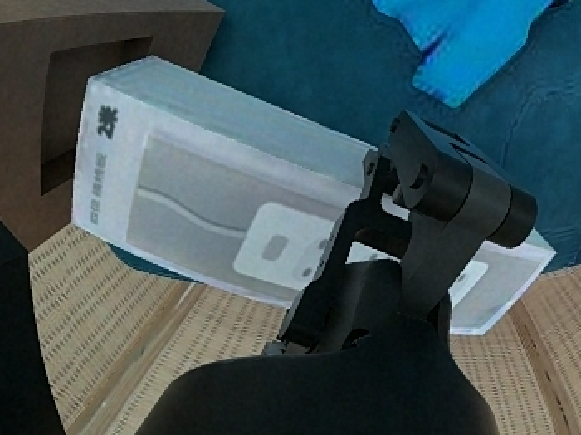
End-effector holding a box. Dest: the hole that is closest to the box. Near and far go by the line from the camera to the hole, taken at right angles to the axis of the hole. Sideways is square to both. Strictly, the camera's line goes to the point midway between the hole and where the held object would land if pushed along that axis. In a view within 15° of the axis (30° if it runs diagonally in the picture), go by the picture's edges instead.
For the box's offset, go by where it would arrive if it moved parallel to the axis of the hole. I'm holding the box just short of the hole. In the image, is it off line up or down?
down
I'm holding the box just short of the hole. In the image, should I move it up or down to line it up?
up
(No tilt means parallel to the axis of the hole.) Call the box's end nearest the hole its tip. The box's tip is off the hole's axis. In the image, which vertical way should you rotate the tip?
Up
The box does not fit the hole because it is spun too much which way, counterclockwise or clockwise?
clockwise
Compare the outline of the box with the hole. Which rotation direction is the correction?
Counterclockwise
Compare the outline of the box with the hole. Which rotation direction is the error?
Clockwise
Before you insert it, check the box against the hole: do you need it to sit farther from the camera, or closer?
Closer
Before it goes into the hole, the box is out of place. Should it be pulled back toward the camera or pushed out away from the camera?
Pulled back
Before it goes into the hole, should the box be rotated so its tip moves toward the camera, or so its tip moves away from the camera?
It should be rotated so its tip moves away from the camera.
